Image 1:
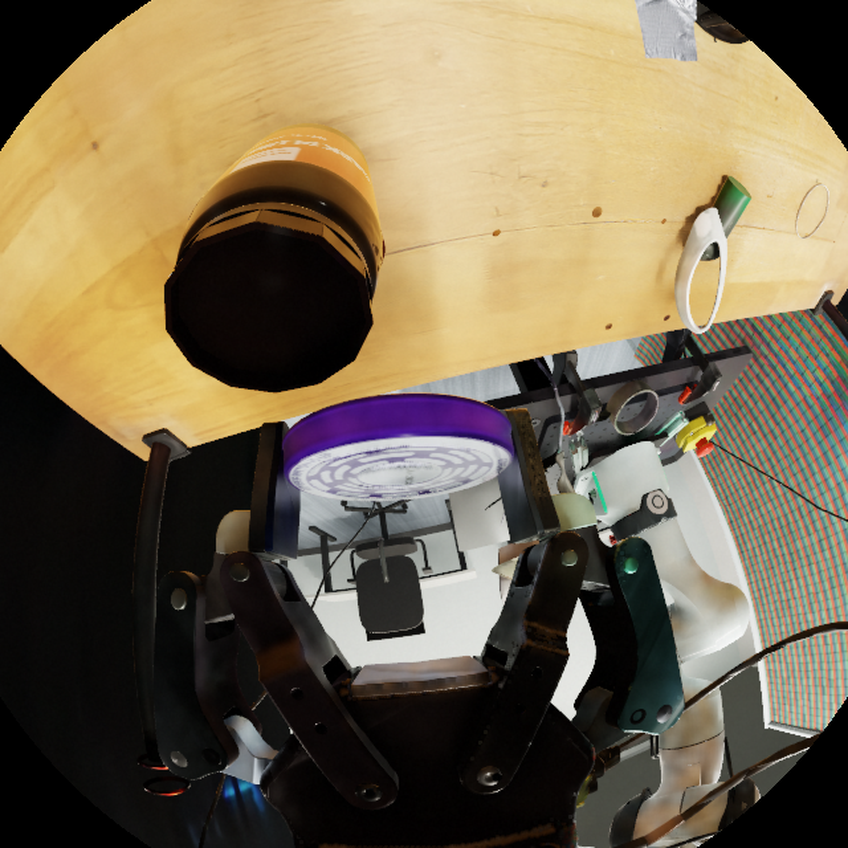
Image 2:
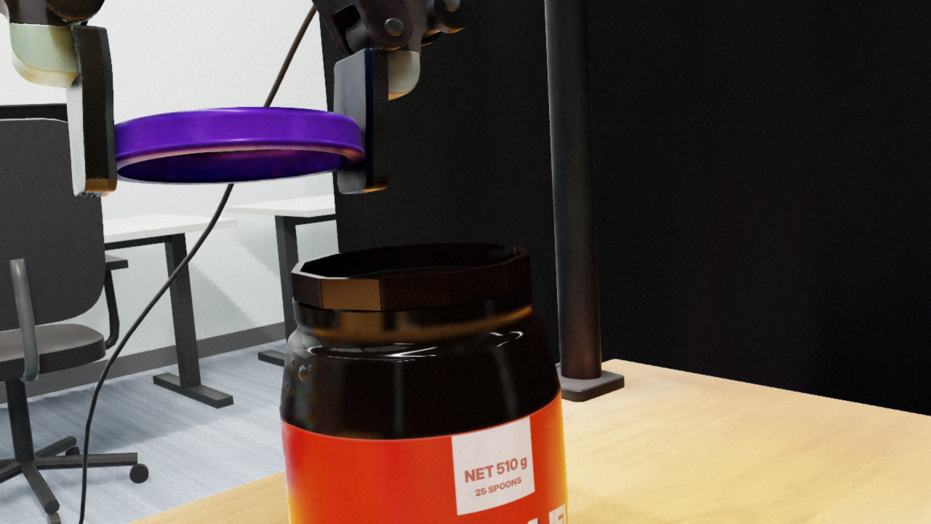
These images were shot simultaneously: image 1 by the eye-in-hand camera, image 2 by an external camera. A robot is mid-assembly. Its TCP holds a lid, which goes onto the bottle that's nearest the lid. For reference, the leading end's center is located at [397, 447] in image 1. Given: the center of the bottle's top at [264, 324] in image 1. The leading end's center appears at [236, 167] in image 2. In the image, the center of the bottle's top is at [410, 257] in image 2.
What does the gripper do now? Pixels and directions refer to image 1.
Swing the lid's back end 2 deg right and 9 deg toward the camera, pivoting on its leading end. Move the lid 37.0 mm left and 26.2 mm toward the camera. Then guide it straight on.
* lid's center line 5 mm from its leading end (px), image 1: [399, 464]
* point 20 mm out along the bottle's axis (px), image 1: [254, 380]
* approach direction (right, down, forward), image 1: [-0.18, -0.83, 0.53]
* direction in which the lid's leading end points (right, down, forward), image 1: [-0.10, -0.91, 0.40]
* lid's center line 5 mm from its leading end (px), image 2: [235, 148]
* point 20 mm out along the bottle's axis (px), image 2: [405, 178]
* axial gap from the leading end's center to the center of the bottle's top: 24.8 mm
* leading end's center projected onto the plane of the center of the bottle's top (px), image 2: [245, 262]
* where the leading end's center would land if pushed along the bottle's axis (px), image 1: [387, 382]
